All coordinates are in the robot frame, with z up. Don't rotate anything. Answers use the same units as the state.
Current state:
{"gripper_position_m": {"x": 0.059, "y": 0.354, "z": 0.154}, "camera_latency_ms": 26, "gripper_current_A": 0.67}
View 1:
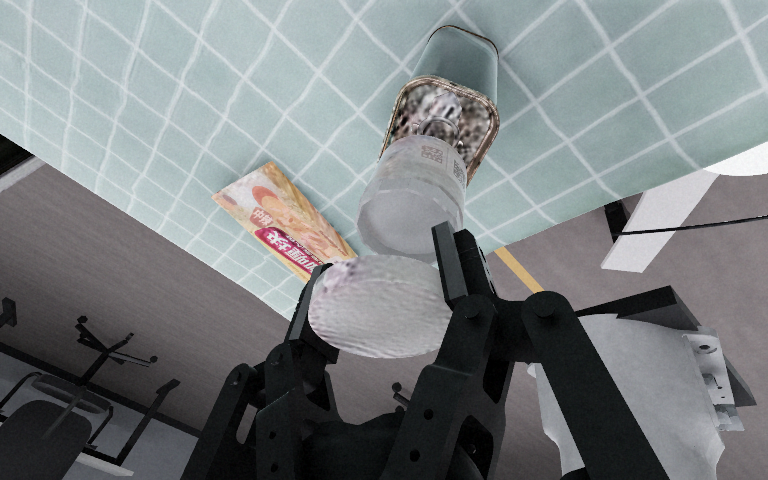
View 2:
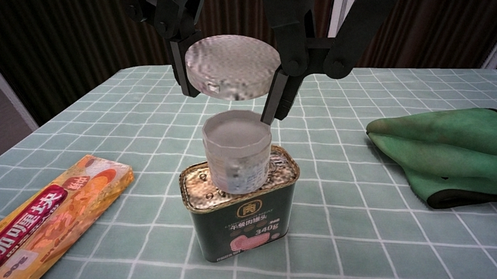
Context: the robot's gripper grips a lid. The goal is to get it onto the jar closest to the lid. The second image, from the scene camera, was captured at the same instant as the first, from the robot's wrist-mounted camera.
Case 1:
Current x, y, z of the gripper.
{"x": 0.059, "y": 0.354, "z": 0.154}
